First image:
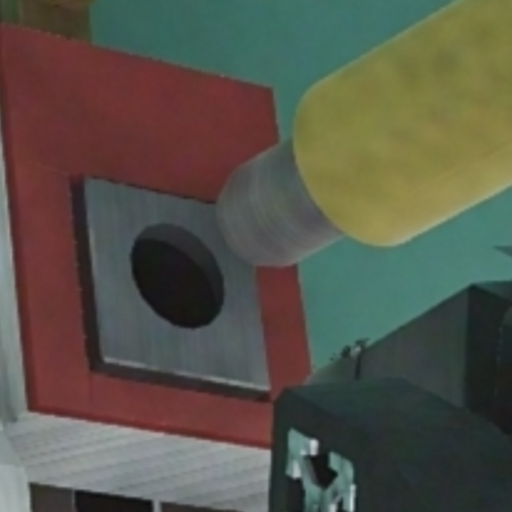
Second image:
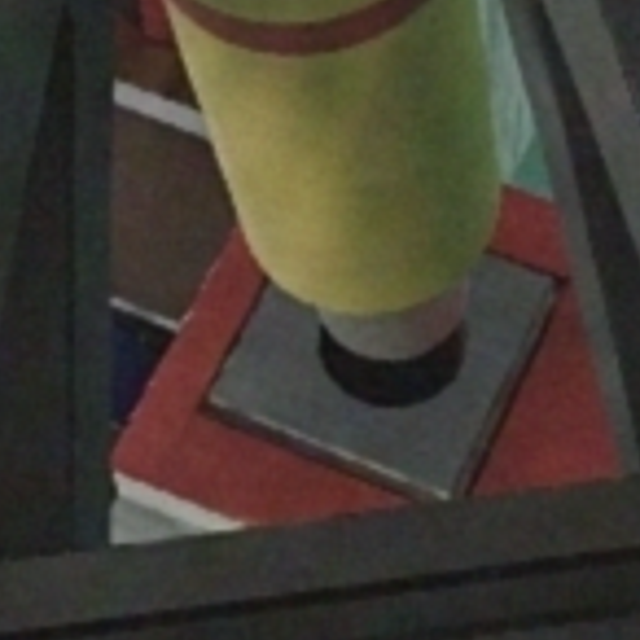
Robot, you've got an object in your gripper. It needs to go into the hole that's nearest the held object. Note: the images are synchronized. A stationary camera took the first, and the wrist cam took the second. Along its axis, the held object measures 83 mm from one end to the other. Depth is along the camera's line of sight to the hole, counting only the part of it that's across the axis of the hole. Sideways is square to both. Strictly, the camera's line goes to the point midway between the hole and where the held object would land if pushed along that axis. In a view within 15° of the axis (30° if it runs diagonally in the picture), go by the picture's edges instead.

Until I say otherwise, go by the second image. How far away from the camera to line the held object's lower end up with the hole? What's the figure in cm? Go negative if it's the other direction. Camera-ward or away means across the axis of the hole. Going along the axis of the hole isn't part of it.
0.3
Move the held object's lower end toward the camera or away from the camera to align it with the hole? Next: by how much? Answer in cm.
Away, 0.3 cm
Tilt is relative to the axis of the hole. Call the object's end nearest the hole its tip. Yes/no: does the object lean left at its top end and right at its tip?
yes
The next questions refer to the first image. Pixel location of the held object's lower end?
[252, 223]
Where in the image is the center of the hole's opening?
[177, 275]
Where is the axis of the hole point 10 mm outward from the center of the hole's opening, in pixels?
[222, 243]
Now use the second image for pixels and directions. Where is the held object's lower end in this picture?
[395, 303]
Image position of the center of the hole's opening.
[392, 340]
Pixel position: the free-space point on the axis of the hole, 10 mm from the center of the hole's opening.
[390, 294]
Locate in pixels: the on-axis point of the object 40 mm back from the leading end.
[344, 82]
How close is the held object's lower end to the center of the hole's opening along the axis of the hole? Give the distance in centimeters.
1.4 cm
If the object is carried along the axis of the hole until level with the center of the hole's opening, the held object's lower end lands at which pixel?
[398, 365]
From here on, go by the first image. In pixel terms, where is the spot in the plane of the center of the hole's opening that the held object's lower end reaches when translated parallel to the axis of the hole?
[190, 267]
